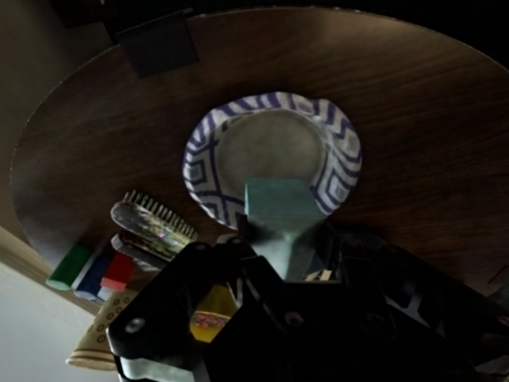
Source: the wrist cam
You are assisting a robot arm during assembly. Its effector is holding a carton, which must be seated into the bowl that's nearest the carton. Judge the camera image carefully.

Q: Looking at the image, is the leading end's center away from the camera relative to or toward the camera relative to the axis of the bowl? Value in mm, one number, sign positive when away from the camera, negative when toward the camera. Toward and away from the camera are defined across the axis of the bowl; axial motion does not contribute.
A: 18.4
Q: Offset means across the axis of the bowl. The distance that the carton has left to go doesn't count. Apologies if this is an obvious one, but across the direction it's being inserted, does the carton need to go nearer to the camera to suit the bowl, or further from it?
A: nearer
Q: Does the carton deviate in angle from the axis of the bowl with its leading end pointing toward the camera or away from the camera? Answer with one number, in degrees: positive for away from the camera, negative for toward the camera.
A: 8
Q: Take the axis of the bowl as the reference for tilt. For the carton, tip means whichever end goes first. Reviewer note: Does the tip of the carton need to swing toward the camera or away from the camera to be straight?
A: The tip needs to swing 8° toward the camera.
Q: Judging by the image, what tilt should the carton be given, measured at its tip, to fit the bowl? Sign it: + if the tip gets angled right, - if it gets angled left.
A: 6°
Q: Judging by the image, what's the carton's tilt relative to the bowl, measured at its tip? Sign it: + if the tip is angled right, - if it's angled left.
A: -6°
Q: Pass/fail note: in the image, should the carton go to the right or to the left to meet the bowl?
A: To the left
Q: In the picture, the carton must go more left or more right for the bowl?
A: More left
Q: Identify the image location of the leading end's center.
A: (272, 203)
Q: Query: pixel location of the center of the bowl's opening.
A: (269, 182)
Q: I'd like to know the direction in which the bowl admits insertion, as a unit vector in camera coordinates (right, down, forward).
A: [0.05, -0.71, 0.70]
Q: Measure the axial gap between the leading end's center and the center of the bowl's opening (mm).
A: 6.1 mm
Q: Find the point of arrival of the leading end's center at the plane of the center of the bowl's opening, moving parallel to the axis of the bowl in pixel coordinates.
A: (272, 198)
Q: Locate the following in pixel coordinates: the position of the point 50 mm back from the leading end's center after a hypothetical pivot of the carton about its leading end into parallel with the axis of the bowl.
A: (273, 248)
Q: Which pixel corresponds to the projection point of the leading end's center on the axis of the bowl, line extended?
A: (269, 187)
